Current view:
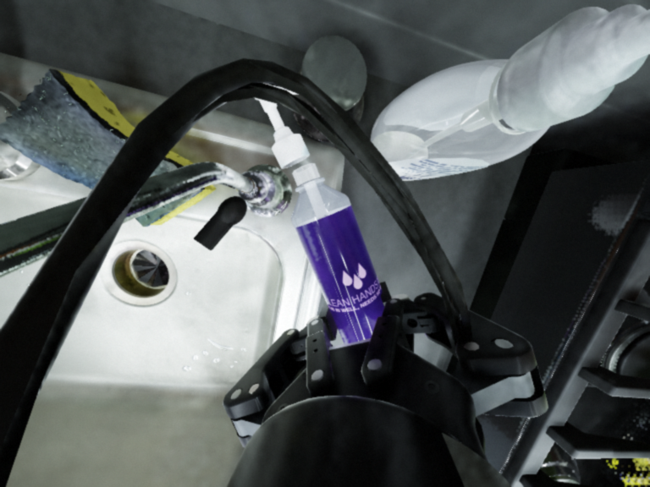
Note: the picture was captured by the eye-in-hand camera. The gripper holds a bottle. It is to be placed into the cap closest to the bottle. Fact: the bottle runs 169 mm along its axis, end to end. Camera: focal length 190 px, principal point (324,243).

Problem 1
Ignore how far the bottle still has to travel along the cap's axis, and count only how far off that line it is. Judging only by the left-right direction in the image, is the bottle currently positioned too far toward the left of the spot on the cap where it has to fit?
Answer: No
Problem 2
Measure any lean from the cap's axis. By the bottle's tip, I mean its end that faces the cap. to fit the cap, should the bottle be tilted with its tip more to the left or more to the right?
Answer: left
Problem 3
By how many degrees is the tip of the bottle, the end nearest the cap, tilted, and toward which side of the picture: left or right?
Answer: 3° to the right
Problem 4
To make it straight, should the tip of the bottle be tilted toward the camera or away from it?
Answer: The tip should be tilted 6° toward the camera.
